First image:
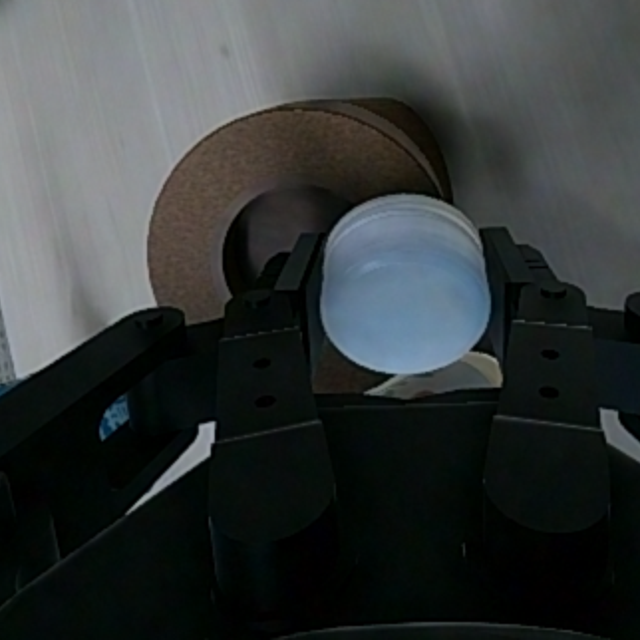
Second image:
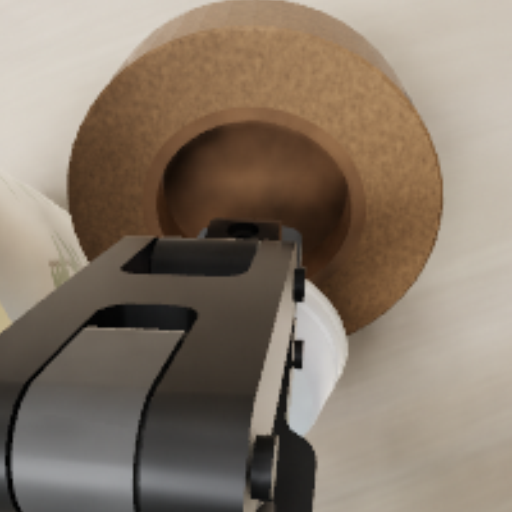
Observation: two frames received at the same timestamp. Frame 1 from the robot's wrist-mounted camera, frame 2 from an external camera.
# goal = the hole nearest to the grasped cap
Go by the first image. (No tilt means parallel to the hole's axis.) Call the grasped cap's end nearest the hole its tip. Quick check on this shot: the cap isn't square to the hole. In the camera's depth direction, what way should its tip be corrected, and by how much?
Away from the camera, 19°

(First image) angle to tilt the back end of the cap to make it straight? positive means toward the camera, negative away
+19°

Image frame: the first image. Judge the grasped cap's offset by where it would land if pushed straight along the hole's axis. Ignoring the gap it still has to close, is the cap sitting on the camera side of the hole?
Yes

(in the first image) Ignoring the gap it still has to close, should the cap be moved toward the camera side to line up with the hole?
No

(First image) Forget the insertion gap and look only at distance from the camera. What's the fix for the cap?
Move it away from the camera.

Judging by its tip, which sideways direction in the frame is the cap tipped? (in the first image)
Left

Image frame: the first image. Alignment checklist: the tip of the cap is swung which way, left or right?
left

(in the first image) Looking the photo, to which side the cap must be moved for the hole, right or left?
Left
